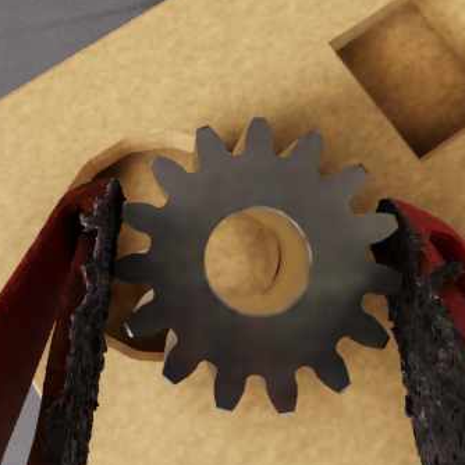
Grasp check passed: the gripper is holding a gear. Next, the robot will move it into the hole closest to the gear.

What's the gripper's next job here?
Tilt the gear's rear end 4 degrees up in the image, pivoting on its leading end. Shift the gear 14 mm left and 3 mm up in the image. Then guide it straight in.
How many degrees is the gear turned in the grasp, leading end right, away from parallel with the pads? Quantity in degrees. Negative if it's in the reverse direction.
0
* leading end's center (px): (239, 255)
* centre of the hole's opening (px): (165, 241)
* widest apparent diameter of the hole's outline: 231 px
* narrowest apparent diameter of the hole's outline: 225 px
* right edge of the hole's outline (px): (279, 241)
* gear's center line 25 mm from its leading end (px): (257, 260)
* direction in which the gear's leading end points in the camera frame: [0.02, 0.19, 0.98]
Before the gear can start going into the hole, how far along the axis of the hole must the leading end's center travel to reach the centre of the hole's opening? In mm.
Unclear when looking along the axis: probably 0 to 10 mm. A side view would help.
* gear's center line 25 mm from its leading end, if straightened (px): (261, 248)
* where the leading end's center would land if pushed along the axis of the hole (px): (235, 257)
